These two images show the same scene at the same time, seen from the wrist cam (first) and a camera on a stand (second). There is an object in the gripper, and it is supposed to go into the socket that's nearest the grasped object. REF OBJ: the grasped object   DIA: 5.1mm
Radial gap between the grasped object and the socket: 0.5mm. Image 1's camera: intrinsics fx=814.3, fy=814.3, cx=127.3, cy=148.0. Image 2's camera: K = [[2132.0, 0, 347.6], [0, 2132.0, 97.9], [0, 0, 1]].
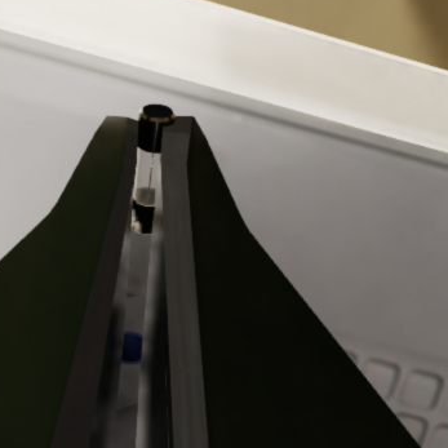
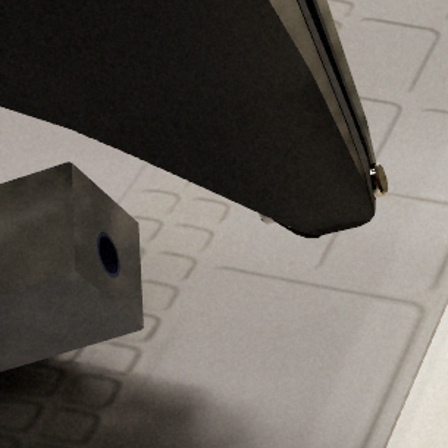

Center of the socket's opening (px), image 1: [129, 347]
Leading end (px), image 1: [145, 226]
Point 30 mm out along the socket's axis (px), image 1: [145, 206]
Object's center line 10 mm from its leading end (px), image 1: [151, 169]
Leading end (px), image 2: [261, 208]
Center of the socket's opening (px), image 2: [108, 254]
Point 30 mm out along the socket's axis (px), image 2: [284, 200]
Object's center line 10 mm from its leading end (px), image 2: [323, 193]
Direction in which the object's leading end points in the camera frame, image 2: [-0.94, 0.24, 0.26]
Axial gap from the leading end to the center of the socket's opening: 26.2 mm
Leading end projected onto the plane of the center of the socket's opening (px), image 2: [108, 256]
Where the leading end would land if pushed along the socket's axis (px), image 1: [131, 347]

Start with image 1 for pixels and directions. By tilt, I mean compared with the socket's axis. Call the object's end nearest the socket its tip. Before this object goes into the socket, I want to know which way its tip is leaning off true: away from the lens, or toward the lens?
Toward the lens

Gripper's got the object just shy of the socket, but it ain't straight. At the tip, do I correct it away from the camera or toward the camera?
Away
